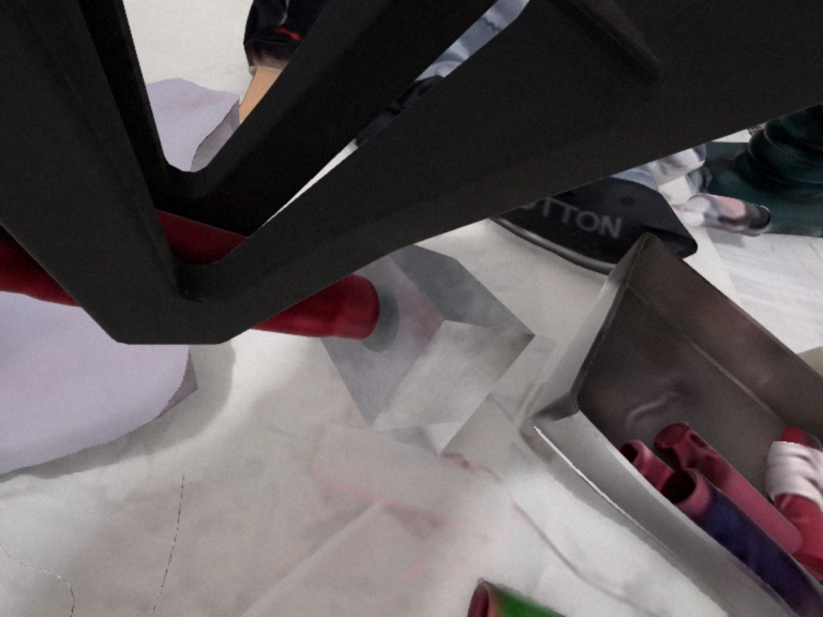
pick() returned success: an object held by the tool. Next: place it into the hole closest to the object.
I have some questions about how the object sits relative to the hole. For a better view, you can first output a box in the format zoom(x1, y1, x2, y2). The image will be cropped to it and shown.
zoom(280, 250, 450, 420)
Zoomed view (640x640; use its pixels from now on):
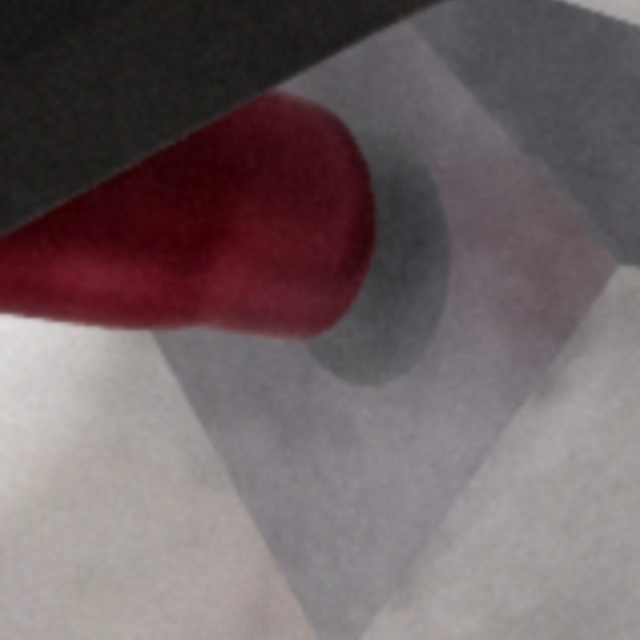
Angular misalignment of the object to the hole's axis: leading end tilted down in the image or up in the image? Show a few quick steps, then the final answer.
Leading end at x=294, y=217
10 mm back along its center line: x=146, y=184
If it were straight, that would be at x=138, y=191
The difference has a component of 7.9 px up in the image
At about 19.66 px/mm, that's 7.9 / 19.66 = 0.4 mm
Its tail end leans asin(0.4 / 10) = 2° that way, so its leading end points down in the image
Answer: Down
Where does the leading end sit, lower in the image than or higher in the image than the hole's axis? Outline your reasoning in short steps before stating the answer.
Leading end at x=294, y=217, hole at x=358, y=250
Gap along the axis ≈ 6.2 mm
Pushed straight in, it lands at x=379, y=231
Its miss has a component of 22.8 px up in the image
Scale that way ≈ 17.02 px/mm
Offset = 22.8 / 17.02 = 1.3 mm
Answer: Higher
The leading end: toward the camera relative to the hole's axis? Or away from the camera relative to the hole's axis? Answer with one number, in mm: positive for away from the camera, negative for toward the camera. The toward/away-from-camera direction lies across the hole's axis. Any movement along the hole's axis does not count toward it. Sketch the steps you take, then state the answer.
Leading end at x=294, y=217, hole at x=358, y=250
Gap along the axis ≈ 6.2 mm
Pushed straight in, it lands at x=379, y=231
Its miss has a component of 17.3 px toward the camera
Scale that way ≈ 10.88 px/mm
Offset = 17.3 / 10.88 = 1.6 mm
Answer: -1.6
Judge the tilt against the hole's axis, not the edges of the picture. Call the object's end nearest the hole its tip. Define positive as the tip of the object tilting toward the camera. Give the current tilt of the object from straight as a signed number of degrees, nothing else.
-4
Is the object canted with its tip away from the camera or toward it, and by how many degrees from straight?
Tip away from the camera, 4°
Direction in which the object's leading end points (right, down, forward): [0.65, 0.16, 0.74]
